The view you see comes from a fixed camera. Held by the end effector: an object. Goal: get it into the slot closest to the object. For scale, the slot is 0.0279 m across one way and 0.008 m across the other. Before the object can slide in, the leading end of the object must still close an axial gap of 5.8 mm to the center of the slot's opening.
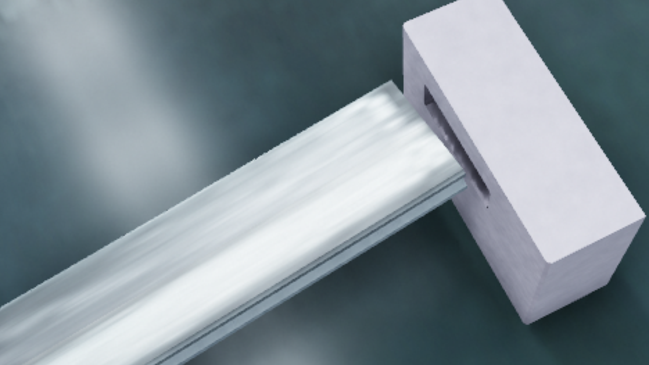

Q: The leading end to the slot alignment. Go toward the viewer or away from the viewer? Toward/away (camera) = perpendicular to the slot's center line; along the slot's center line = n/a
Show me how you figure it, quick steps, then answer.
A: Leading end at [428, 133], slot at [455, 146]
Gap along the axis ≈ 5.8 mm
Pushed straight in, it lands at [454, 121]
Its miss has a component of 8.9 px toward the viewer
Scale that way ≈ 1.34 px/mm
Offset = 8.9 / 1.34 = 6.6 mm
Answer: away

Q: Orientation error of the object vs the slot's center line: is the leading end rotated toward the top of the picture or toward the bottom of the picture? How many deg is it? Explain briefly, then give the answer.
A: Leading end at [428, 133]
50 mm back along its center line: [201, 269]
If it were straight, that would be at [186, 241]
The difference has a component of 31.7 px toward the bottom of the picture
At about 5.46 px/mm, that's 31.7 / 5.46 = 5.8 mm
Its tail end leans asin(5.8 / 50) = 7° that way, so its leading end points toward the top of the picture
Answer: up, 7 degrees

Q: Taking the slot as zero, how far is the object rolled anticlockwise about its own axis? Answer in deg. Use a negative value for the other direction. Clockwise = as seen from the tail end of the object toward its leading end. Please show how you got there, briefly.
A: Across its leading end, its midline runs from [392, 88] to [466, 181]
Matched to the slot, that would run from [391, 83] to [466, 185]
So it's rolled about 8° anticlockwise
Answer: 8
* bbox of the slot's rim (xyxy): [423, 82, 490, 209]
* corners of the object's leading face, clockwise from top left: [389, 78], [464, 171], [467, 190], [394, 98]
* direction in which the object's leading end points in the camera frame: [0.83, -0.52, 0.18]
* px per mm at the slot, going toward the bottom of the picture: 4.9
